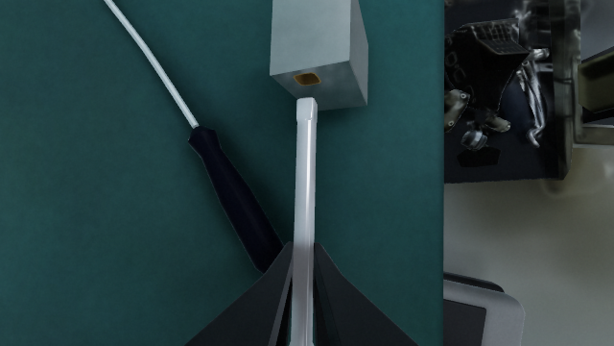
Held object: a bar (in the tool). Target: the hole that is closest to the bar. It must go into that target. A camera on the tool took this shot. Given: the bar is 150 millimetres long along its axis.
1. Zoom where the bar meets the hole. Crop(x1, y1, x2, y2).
crop(260, 50, 370, 160)
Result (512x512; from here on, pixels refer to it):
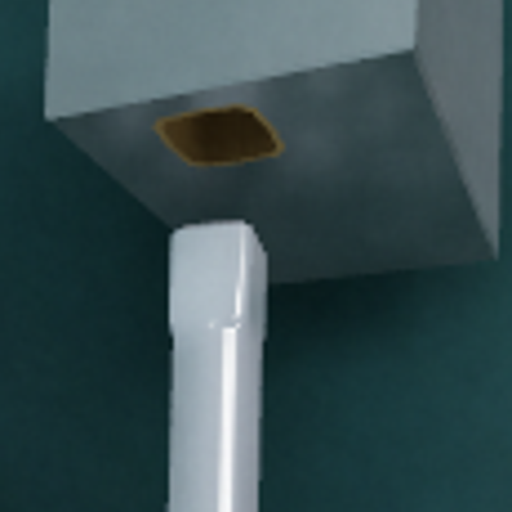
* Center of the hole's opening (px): (220, 137)
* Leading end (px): (219, 237)
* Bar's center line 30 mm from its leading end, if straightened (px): (211, 497)
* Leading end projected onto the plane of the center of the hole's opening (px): (221, 172)
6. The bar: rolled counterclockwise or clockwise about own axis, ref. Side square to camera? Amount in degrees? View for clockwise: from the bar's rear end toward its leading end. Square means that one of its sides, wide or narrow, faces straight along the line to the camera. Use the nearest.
Counterclockwise, 16°
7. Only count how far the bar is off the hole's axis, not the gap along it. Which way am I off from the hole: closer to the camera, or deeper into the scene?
Deeper into the scene.
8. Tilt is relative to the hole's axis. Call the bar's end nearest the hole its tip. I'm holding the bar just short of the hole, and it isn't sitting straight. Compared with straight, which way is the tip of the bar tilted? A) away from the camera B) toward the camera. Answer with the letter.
A
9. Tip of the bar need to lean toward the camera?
Yes
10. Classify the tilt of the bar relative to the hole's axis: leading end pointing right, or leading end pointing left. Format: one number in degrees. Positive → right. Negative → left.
0
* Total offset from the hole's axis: 8 mm
